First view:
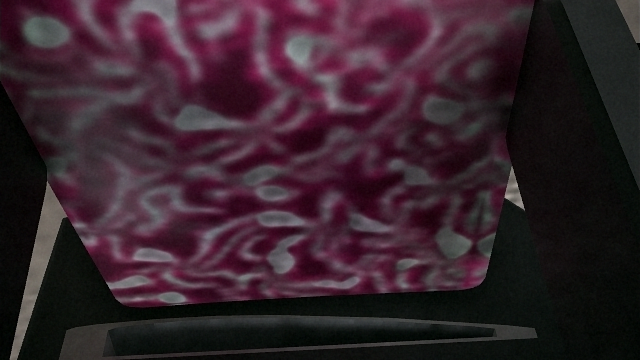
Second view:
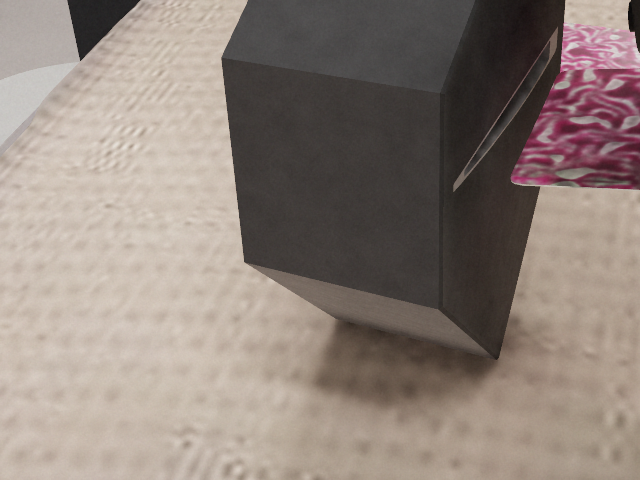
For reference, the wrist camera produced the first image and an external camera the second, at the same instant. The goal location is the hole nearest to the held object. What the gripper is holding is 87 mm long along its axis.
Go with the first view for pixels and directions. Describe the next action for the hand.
Tilt the held object's rear end 4.7° right and 6.5° away from the camera, pivoting on its leading end. Shift the held object 2 mm towards the camera. Then push it straight in.
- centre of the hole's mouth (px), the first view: (303, 330)
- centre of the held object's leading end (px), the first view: (301, 297)
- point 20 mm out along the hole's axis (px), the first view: (304, 251)
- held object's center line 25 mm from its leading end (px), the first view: (286, 202)
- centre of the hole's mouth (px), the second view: (510, 111)
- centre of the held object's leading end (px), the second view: (535, 123)
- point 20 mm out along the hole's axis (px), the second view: (595, 125)
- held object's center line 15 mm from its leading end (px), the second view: (600, 124)
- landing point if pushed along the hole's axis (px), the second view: (510, 119)
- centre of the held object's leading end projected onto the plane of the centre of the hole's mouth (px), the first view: (300, 319)
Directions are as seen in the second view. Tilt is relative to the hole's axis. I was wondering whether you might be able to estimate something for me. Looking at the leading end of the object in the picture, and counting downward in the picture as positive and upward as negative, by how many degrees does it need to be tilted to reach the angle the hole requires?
-7.9°
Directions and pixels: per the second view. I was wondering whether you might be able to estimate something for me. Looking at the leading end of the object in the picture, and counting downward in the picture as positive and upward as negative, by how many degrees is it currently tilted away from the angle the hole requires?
+7.9°
